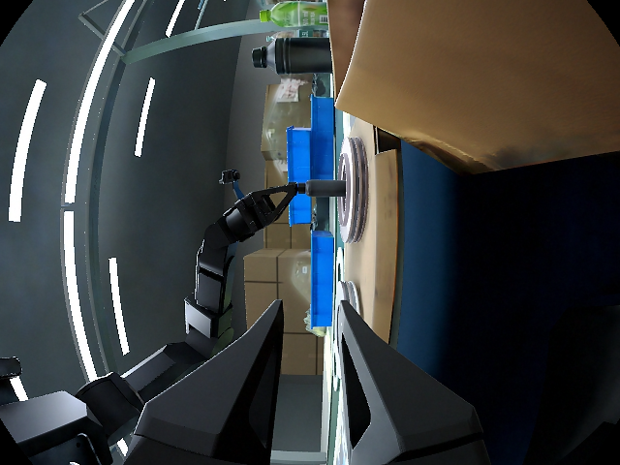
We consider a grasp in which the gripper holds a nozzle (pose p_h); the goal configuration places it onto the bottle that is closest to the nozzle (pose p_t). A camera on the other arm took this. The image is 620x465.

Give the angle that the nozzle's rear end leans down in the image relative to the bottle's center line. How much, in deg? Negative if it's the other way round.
-3
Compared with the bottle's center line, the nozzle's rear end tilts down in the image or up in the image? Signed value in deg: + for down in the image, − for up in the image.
-3
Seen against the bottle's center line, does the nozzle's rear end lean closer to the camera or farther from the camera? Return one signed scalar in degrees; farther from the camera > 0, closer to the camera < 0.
5
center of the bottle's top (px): x=298, y=188
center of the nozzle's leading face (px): x=296, y=188
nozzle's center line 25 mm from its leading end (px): x=283, y=188
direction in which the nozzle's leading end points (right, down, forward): [0.99, 0.07, -0.09]
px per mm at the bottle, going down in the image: 0.5
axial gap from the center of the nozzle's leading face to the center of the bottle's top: 3 mm
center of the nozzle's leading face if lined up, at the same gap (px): x=296, y=188
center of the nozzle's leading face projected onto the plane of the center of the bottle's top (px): x=298, y=188
